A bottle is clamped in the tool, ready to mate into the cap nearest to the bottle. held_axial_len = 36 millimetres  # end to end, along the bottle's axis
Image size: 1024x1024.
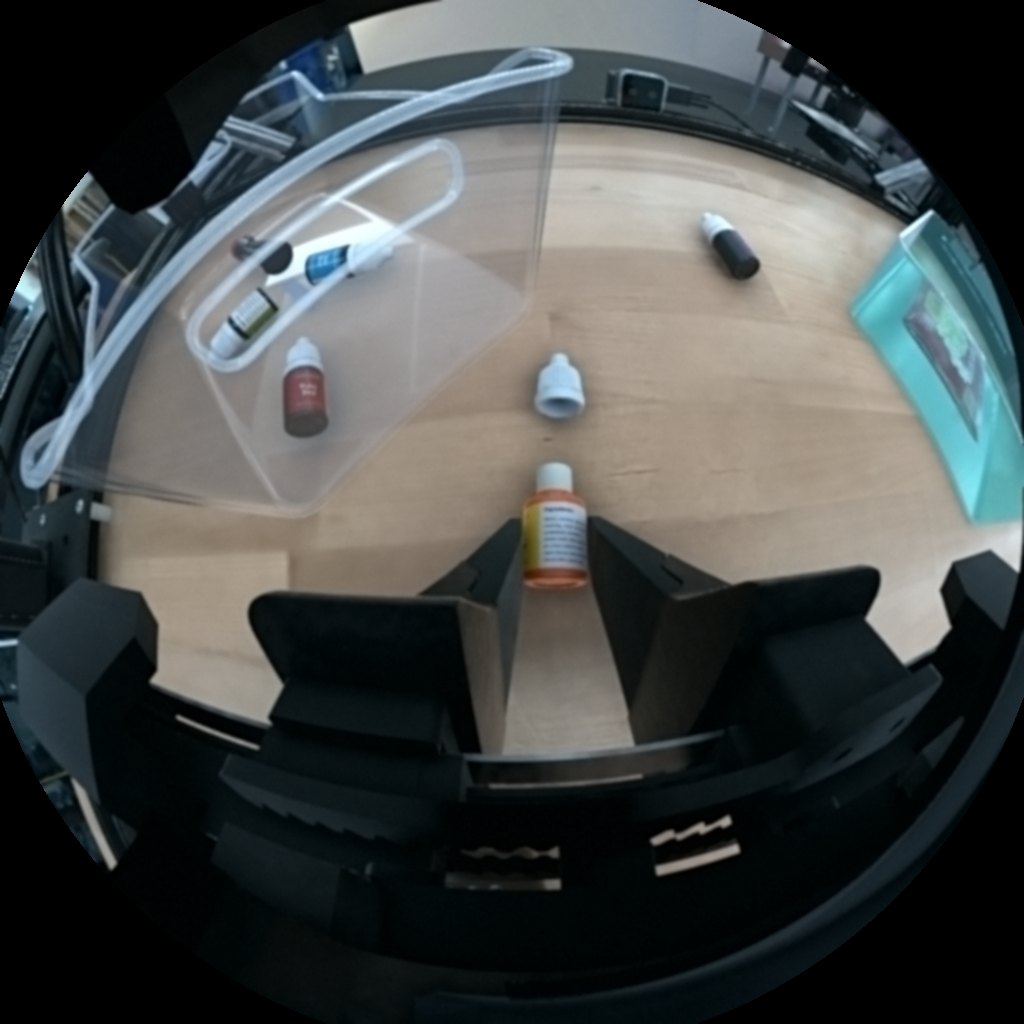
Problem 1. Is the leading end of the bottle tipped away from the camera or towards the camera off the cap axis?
away

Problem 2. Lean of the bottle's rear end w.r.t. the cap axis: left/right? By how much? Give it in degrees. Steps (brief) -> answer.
Leading end at (554, 471)
30 mm back along its center line: (554, 563)
If it were straight, that would be at (551, 565)
The difference has a component of 3.2 px right
At about 3.35 px/mm, that's 3.2 / 3.35 = 1.0 mm
Its rear end leans asin(1.0 / 30) = 2° that way, so its leading end points left
Final answer: right, 2 deg

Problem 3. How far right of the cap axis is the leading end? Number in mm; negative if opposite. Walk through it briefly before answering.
Leading end at (554, 471), cap at (559, 408)
Gap along the axis ≈ 24.2 mm
Pushed straight in, it lands at (554, 403)
Its miss has a component of 4.8 px left
Scale that way ≈ 2.9 px/mm
Offset = 4.8 / 2.9 = 1.7 mm
Final answer: -1.7

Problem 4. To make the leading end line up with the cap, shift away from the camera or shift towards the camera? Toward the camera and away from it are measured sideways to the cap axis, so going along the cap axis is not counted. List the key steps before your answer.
Leading end at (554, 471), cap at (559, 408)
Gap along the axis ≈ 24.2 mm
Pushed straight in, it lands at (554, 403)
Its miss has a component of 4.2 px towards the camera
Scale that way ≈ 1.31 px/mm
Offset = 4.2 / 1.31 = 3.2 mm
Final answer: away

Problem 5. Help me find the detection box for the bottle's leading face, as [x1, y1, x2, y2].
[537, 463, 571, 478]

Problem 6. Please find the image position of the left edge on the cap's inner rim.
(538, 407)

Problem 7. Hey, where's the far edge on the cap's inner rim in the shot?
(559, 416)

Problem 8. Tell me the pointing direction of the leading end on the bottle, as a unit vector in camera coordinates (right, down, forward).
[0.03, -0.93, 0.36]

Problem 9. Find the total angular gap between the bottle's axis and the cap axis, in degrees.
10 deg
